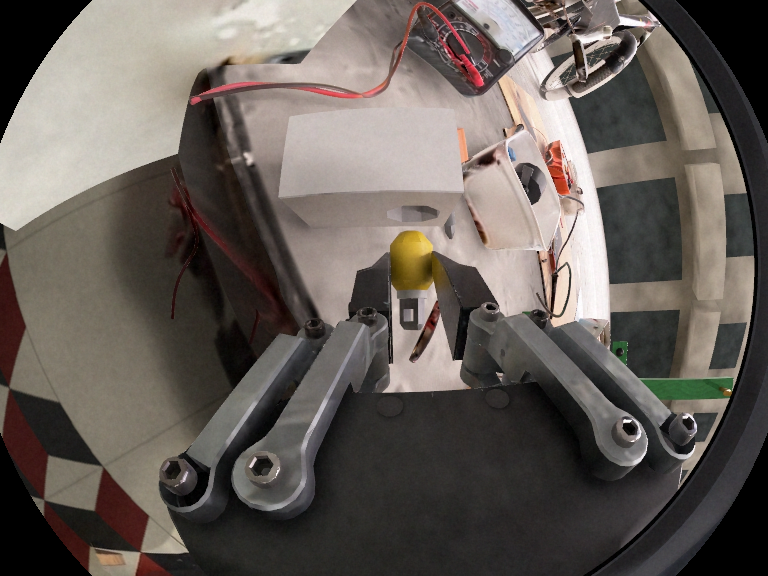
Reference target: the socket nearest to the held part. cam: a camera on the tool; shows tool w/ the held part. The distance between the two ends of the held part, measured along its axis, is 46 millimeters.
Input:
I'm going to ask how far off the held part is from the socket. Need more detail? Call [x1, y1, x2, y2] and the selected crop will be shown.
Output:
[320, 170, 530, 380]
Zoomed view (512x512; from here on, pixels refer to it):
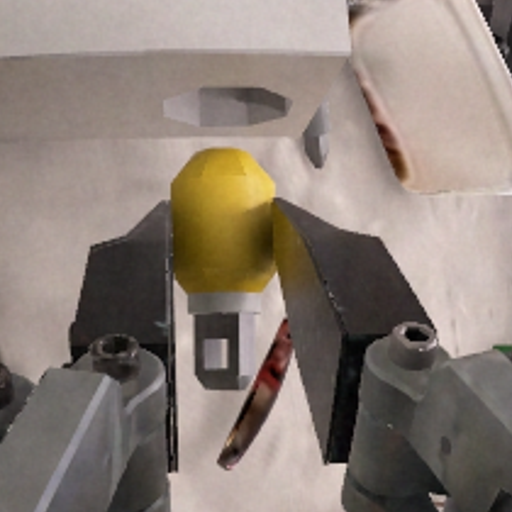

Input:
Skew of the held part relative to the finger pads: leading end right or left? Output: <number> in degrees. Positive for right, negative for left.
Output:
1

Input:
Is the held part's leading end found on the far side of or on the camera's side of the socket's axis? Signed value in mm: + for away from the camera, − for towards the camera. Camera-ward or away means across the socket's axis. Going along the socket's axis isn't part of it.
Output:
1.5

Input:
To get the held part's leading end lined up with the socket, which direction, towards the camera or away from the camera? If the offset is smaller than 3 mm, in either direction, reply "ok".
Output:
ok

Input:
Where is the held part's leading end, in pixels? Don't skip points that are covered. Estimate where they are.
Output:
(220, 153)

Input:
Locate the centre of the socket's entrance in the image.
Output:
(227, 108)

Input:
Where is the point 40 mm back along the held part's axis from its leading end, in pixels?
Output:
(224, 356)

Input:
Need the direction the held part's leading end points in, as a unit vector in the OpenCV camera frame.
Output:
[-0.01, -1.00, 0.07]

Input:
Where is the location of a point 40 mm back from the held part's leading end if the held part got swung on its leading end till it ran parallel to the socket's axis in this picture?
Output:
(223, 356)

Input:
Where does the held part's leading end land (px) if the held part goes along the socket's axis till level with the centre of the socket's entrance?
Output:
(219, 110)

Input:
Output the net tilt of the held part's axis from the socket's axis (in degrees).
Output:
1°
